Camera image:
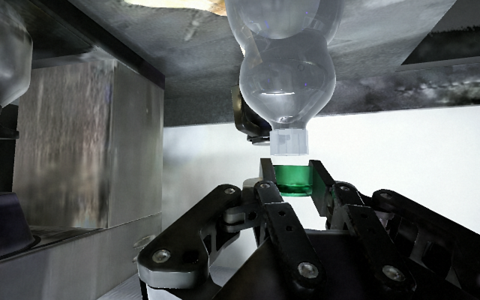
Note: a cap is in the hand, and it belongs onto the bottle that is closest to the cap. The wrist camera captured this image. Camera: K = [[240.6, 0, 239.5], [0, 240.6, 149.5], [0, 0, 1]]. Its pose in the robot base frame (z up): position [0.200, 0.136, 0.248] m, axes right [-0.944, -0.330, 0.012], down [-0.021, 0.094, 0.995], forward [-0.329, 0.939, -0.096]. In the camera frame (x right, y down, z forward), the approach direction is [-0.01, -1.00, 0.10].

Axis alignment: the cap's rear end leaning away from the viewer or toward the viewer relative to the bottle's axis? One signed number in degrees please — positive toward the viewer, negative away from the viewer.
0

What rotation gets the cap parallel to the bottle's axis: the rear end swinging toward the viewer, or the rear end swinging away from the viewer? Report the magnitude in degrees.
0 degrees

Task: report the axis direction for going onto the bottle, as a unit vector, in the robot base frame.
[0.00, 0.00, -1.00]

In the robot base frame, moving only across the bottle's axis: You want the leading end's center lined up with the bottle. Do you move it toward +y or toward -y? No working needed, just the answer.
-y

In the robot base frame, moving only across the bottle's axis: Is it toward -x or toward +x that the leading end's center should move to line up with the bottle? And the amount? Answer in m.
0.0044 m +x

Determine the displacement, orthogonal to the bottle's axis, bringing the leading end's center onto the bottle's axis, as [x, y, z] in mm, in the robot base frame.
[4.4, -7.1, 0.0]

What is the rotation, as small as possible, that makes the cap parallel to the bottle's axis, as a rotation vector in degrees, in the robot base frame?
[2, -2, 0]
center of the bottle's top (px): (289, 155)
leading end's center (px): (290, 165)
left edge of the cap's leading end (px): (267, 164)
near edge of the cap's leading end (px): (289, 164)
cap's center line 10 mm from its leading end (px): (289, 179)
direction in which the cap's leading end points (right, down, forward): [0.02, -1.00, 0.08]
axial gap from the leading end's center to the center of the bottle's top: 0.0065 m
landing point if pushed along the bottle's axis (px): (289, 156)
